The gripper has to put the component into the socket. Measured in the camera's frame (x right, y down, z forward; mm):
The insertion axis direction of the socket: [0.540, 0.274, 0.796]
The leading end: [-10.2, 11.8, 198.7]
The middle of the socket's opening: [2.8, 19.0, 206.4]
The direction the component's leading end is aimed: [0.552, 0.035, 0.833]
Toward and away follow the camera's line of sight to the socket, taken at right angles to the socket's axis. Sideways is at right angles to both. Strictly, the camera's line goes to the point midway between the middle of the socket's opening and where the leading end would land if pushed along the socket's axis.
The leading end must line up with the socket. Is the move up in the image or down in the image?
down
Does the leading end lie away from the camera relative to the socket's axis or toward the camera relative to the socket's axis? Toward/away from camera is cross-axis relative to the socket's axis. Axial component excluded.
away
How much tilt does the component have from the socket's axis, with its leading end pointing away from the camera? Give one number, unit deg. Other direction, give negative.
+4.2
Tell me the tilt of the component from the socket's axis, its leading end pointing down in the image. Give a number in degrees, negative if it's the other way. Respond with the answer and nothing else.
-13.3
